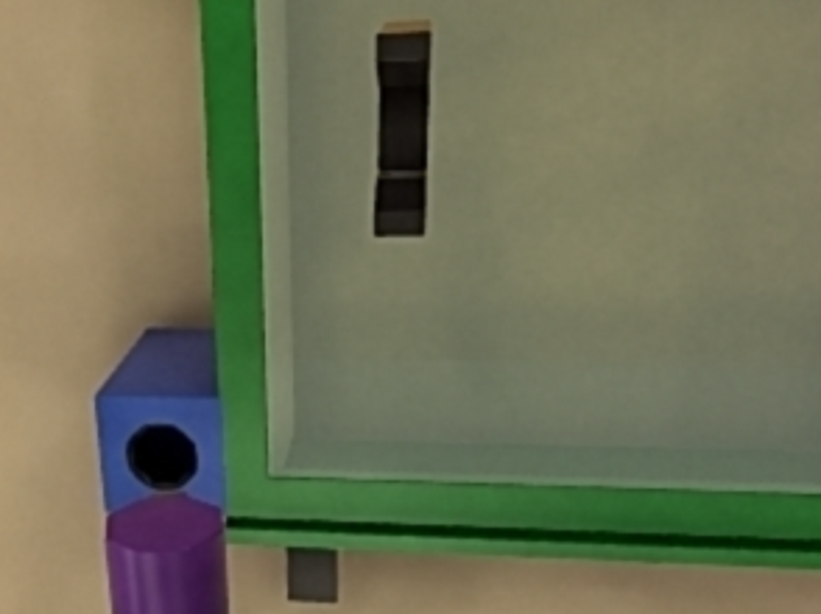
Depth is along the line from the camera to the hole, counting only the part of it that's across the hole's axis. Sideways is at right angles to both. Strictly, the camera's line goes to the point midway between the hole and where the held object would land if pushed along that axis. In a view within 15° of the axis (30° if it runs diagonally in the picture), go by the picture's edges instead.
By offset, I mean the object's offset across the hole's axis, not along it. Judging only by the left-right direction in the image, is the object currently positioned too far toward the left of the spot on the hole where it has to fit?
No
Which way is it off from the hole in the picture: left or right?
Right
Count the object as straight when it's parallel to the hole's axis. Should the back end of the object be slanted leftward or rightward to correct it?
It should be slanted leftward.
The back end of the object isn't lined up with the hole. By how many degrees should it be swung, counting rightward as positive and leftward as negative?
-12.0°
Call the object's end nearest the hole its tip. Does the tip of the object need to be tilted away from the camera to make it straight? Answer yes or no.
no
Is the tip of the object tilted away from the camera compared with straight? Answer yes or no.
yes
